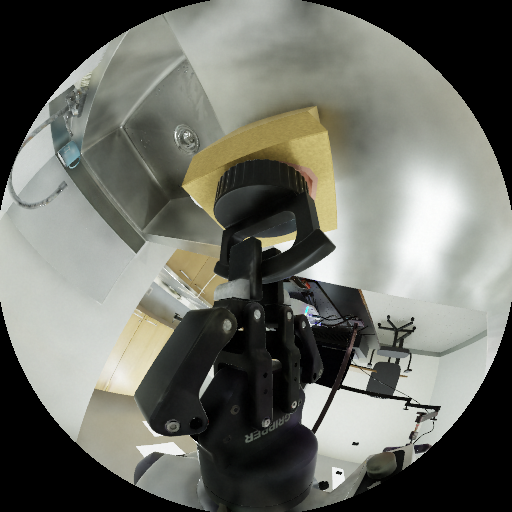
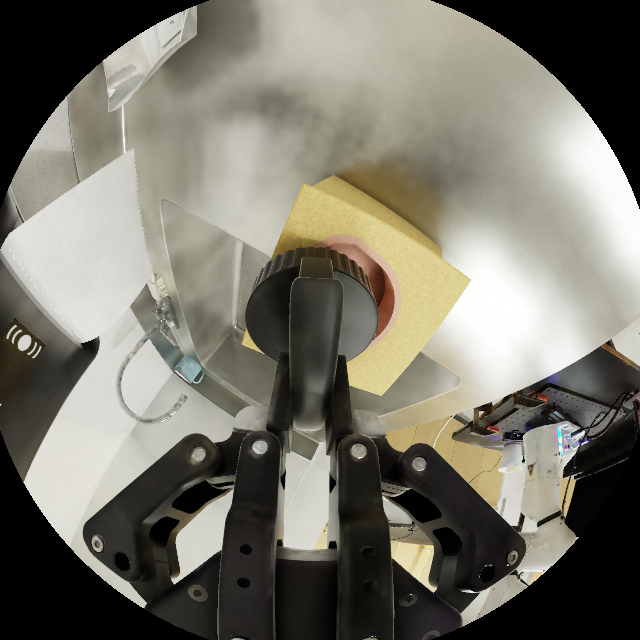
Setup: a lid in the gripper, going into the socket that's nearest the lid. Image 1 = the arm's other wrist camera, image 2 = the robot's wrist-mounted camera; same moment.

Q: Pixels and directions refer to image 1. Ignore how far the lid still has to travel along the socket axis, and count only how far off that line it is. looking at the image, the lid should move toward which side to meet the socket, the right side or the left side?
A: the right side
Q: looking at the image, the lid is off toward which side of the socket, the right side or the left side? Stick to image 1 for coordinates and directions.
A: the left side
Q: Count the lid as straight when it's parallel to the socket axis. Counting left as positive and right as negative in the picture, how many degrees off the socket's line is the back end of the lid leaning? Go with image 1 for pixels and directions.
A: 6°
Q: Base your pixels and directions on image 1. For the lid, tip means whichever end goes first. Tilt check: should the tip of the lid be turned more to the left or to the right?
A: left
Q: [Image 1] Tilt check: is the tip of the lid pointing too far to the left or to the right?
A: right
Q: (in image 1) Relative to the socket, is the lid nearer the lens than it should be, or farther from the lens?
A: Nearer
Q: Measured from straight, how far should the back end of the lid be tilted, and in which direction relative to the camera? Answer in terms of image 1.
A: 8°, toward the camera
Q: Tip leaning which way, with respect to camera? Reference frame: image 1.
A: Toward the camera.
